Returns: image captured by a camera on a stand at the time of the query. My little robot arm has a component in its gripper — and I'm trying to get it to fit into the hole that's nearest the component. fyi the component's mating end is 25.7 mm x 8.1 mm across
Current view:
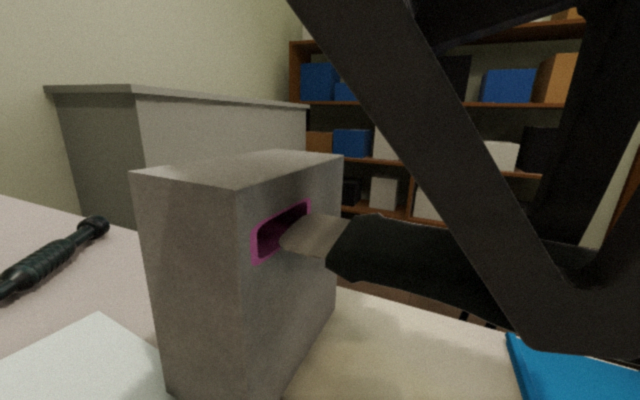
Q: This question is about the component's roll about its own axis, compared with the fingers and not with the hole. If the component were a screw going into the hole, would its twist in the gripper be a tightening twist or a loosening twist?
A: It would be a loosening twist of 6.2 degrees.
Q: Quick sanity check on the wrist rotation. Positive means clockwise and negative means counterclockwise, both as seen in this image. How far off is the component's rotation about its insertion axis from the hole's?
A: -8.0°
